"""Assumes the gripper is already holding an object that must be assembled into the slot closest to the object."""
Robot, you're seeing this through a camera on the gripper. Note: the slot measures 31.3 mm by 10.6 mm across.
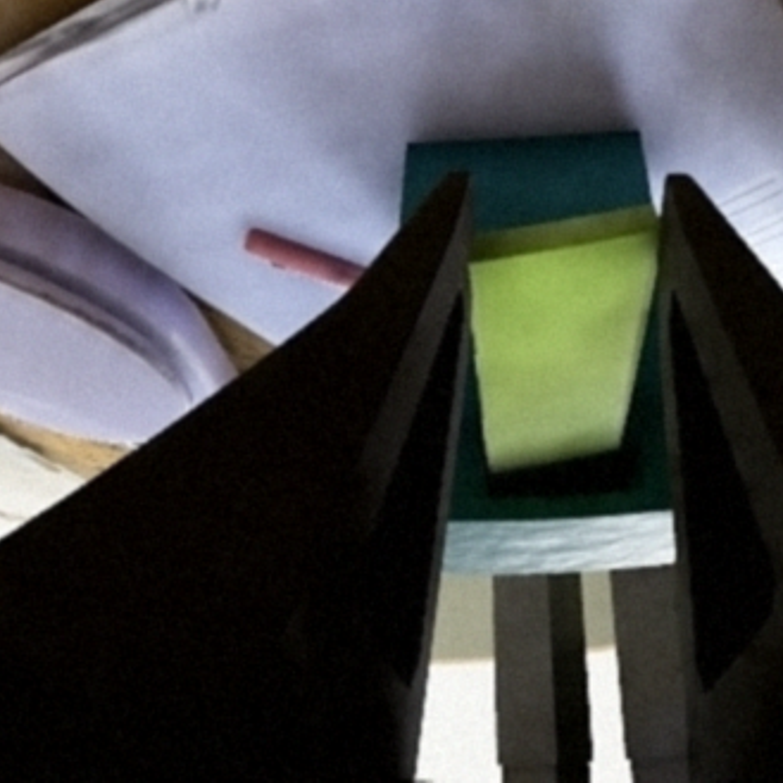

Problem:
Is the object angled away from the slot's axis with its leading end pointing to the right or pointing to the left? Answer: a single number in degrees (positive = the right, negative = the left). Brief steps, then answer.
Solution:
Leading end at [552, 451]
50 mm back along its center line: [559, 332]
If it were straight, that would be at [554, 337]
The difference has a component of 4.1 px to the right
At about 6.71 px/mm, that's 4.1 / 6.71 = 0.6 mm
Its rear end leans asin(0.6 / 50) = 1° that way, so its leading end points to the left
=> -1
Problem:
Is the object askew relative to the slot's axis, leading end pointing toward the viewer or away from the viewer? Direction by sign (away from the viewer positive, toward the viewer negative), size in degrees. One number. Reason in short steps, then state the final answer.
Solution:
If it were straight, the object would be seen about 21° from end-on
It's seen about 22° from end-on
Its rear end leans 22 - 21 = 1° away from the viewer, so its leading end points toward the viewer
=> -1
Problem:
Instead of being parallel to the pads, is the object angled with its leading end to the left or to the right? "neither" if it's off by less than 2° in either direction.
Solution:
neither
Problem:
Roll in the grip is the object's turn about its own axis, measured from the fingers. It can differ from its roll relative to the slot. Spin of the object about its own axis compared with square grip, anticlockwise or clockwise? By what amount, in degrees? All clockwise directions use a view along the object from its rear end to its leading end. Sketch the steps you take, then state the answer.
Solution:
Across its leading end, its midline runs from [488, 462] to [616, 437]
Square in the fingers, that would run from [487, 448] to [618, 451]
So it's rolled about 14° anticlockwise
=> 14° anticlockwise
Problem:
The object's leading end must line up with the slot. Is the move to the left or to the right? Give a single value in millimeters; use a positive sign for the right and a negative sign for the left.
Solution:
1.9
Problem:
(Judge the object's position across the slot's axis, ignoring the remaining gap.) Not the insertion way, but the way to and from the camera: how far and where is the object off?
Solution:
4.4 mm too far from the camera
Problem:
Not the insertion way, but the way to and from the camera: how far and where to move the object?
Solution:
4.4 mm closer to the camera
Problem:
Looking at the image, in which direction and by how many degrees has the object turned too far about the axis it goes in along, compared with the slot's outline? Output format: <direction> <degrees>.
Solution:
counterclockwise 10
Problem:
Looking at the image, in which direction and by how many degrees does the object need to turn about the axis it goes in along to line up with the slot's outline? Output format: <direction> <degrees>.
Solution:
clockwise 10
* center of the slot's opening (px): [561, 472]
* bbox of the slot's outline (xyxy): [480, 442, 645, 498]
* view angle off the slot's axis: 19°
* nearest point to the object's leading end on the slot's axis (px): [562, 470]
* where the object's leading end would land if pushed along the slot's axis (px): [552, 452]
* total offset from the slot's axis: 4.8 mm
